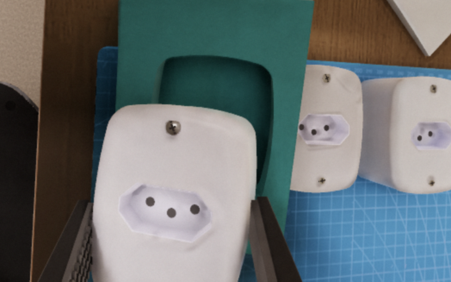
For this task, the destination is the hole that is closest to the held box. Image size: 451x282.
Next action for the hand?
Swing the held box's rear end 10° right and 12° away from the camera, pivoting on its leading end. Move the held box 1.6 mm right and 23.3 mm towards the camera. Then push it straight in.

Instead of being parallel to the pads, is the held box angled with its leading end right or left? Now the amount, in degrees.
Right, 14°
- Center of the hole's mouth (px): (209, 135)
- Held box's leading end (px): (192, 189)
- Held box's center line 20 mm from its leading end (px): (182, 197)
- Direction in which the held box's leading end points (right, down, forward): [0.26, 0.05, 0.97]
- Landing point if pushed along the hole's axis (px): (195, 177)
